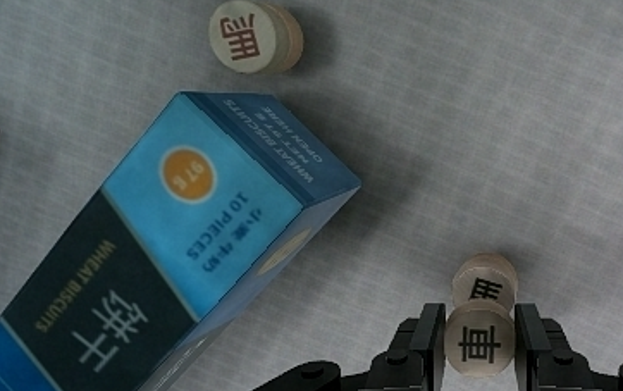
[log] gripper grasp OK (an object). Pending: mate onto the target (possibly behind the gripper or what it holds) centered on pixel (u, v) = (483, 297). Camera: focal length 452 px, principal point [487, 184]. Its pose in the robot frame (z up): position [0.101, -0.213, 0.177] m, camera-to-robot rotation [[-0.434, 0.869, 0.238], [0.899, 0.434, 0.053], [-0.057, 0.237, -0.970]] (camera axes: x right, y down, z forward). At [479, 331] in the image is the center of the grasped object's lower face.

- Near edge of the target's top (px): [487, 267]
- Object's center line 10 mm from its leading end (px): [479, 343]
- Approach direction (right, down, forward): [0.06, -0.24, 0.97]
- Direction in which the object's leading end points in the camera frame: [-0.01, -0.09, 1.00]
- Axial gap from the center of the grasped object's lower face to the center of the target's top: 14.3 mm
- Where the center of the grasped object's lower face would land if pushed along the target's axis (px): [482, 310]
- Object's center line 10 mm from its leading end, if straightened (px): [477, 348]
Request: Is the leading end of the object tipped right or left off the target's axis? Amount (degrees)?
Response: Left, 3°
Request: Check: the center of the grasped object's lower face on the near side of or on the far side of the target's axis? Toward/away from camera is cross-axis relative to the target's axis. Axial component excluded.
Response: Far side
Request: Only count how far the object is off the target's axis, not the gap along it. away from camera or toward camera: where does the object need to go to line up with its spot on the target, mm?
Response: toward camera, 5.6 mm
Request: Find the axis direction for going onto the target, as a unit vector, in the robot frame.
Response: [0.00, 0.00, -1.00]
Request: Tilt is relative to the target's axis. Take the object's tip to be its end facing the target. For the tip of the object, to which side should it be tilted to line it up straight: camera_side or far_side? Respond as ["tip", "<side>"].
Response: ["tip", "camera_side"]
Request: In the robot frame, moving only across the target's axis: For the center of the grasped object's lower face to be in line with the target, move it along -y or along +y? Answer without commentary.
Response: -y
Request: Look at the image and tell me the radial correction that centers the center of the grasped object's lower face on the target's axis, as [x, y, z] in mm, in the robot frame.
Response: [-5.1, -2.3, 0.0]
